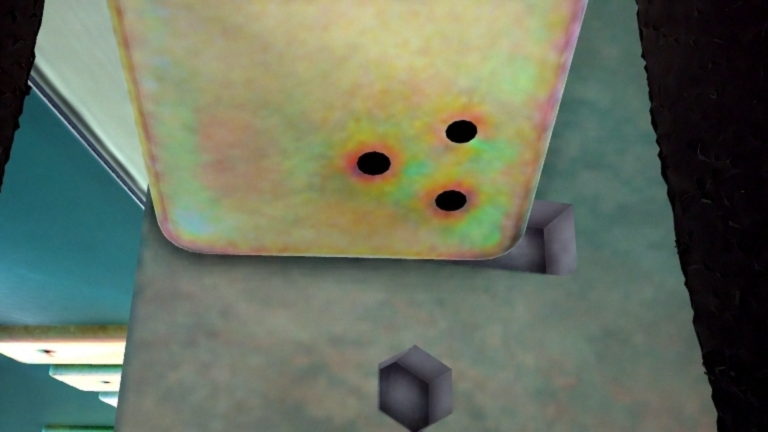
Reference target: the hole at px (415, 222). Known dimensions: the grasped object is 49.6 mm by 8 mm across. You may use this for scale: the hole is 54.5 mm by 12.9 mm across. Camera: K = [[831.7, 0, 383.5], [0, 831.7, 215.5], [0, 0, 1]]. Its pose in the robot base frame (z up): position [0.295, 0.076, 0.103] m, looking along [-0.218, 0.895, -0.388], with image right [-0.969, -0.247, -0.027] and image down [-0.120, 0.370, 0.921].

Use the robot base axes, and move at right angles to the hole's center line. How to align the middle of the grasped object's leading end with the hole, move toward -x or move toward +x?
-x
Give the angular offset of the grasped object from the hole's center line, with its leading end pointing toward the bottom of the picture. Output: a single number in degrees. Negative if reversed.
19
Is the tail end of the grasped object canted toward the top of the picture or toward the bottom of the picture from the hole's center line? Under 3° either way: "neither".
up
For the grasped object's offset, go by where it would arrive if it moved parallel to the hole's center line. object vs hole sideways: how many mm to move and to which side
13.0 mm, right
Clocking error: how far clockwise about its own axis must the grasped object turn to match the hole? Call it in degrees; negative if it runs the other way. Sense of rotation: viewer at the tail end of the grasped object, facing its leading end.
-1
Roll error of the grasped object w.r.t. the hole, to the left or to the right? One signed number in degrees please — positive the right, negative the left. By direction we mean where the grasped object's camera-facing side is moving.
-1
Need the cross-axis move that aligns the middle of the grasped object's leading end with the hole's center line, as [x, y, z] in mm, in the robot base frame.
[-12.8, 0.0, -7.3]
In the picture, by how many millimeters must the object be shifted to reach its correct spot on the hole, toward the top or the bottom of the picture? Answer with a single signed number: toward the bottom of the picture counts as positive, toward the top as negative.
-6.9 mm
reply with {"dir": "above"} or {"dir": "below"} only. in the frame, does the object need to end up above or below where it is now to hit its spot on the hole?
{"dir": "above"}
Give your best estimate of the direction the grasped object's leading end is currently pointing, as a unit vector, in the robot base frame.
[-0.19, 0.93, 0.32]
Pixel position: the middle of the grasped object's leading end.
[343, 240]
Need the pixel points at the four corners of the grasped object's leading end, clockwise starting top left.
[186, 215], [498, 223], [504, 266], [177, 258]
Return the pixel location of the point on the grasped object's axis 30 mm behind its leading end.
[346, 74]
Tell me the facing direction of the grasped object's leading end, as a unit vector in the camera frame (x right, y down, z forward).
[-0.05, 0.66, 0.75]
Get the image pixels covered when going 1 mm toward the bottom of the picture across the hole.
5.9
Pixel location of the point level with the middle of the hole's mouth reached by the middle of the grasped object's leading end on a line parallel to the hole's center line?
[333, 256]
